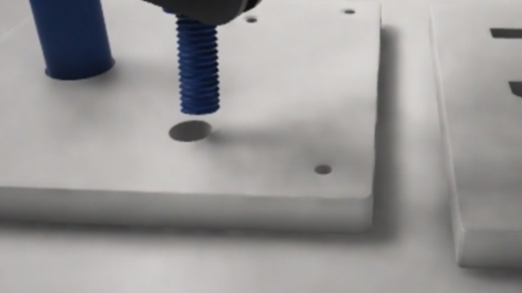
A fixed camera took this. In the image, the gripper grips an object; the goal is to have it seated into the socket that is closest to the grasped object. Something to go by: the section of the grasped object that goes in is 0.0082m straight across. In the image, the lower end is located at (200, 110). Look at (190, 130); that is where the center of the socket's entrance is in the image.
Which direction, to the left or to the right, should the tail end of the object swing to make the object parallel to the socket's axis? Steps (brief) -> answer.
Lower end at (200, 110)
10 mm back along its center line: (198, 62)
If it were straight, that would be at (194, 66)
The difference has a component of 4.2 px to the right
At about 5.0 px/mm, that's 4.2 / 5.0 = 0.8 mm
Its tail end leans asin(0.8 / 10) = 5° that way, so its lower end points to the left
Final answer: left
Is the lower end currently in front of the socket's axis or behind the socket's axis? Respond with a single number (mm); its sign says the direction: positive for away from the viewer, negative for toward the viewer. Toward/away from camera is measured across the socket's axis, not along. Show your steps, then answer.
Lower end at (200, 110), socket at (190, 130)
Gap along the axis ≈ 5.0 mm
Pushed straight in, it lands at (203, 131)
Its miss has a component of 2.1 px toward the viewer
Scale that way ≈ 2.24 px/mm
Offset = 2.1 / 2.24 = 0.9 mm
Final answer: -0.9
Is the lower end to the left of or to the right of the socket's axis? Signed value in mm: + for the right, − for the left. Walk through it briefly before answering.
Lower end at (200, 110), socket at (190, 130)
Gap along the axis ≈ 5.0 mm
Pushed straight in, it lands at (203, 131)
Its miss has a component of 11.9 px to the right
Scale that way ≈ 4.76 px/mm
Offset = 11.9 / 4.76 = 2.5 mm
Final answer: 2.5
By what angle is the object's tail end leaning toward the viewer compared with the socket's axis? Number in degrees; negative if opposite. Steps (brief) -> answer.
Lower end at (200, 110)
10 mm back along its center line: (198, 62)
If it were straight, that would be at (194, 66)
The difference has a component of 4.0 px away from the viewer
At about 1.95 px/mm, that's 4.0 / 1.95 = 2.1 mm
Its tail end leans asin(2.1 / 10) = 12° that way, so its lower end points toward the viewer
Final answer: -12
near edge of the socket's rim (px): (192, 140)
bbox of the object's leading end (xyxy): [180, 105, 220, 115]
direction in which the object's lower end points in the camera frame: [-0.02, 0.94, 0.33]
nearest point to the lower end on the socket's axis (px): (187, 109)
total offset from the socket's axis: 2.7 mm
